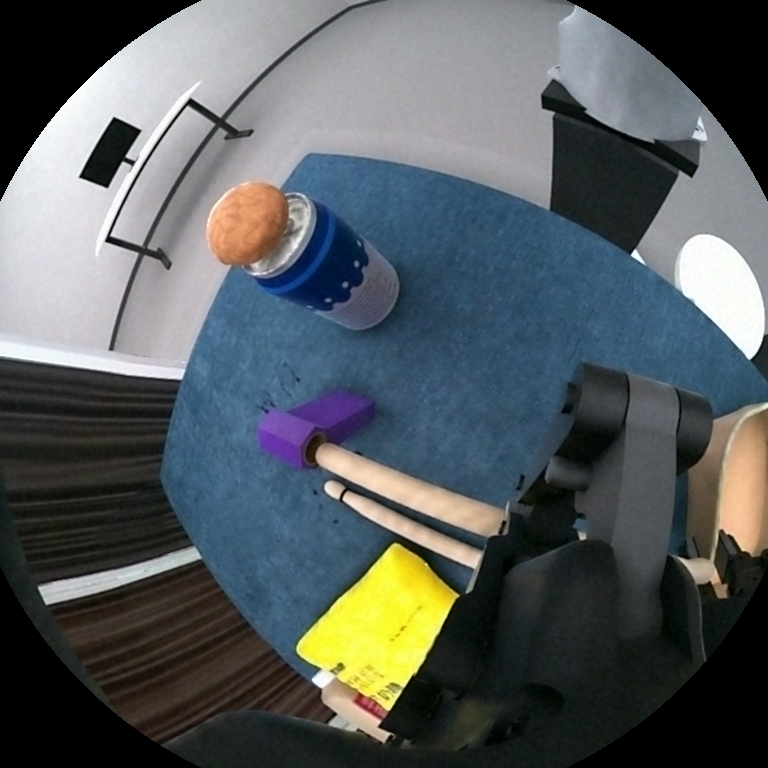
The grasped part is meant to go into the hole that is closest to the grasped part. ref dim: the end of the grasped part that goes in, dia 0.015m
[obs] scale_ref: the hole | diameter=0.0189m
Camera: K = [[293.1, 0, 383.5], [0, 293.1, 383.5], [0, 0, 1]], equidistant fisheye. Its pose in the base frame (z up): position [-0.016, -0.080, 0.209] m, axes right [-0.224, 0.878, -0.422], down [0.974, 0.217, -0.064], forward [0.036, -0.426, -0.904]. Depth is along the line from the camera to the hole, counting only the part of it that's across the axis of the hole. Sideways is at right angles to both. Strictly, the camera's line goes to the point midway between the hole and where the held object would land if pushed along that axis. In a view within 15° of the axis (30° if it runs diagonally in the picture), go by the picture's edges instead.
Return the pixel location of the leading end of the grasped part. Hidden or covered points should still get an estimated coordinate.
(320, 452)

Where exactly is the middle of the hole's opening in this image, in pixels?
(315, 448)

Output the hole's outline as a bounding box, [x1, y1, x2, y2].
[305, 433, 325, 463]

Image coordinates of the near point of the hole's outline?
(307, 445)

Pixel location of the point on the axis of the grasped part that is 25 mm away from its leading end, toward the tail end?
(352, 467)

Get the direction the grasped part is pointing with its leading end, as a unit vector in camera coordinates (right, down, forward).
[-0.84, -0.21, 0.51]

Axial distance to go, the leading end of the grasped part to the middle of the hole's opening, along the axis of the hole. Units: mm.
2 mm

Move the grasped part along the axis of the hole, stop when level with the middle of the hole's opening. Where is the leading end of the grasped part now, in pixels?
(318, 451)

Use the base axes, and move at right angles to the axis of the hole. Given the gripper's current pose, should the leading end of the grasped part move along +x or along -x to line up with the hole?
-x

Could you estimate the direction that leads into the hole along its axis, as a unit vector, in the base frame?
[0.00, -1.00, 0.00]

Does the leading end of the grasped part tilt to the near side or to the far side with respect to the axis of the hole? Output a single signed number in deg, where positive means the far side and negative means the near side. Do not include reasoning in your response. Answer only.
5

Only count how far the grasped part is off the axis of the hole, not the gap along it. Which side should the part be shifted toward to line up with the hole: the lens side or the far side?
the lens side

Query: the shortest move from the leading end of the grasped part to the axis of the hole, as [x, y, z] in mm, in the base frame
[-2.0, 0.0, 3.6]

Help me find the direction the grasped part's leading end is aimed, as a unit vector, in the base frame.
[0.00, -1.00, -0.09]

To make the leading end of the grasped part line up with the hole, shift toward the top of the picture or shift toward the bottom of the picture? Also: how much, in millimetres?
1 mm up

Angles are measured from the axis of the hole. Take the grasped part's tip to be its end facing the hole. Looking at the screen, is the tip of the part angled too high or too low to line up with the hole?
Too high

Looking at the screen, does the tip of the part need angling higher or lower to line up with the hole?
Lower

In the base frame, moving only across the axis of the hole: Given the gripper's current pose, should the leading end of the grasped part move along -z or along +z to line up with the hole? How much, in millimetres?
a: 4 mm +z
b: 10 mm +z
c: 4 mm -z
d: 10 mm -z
a
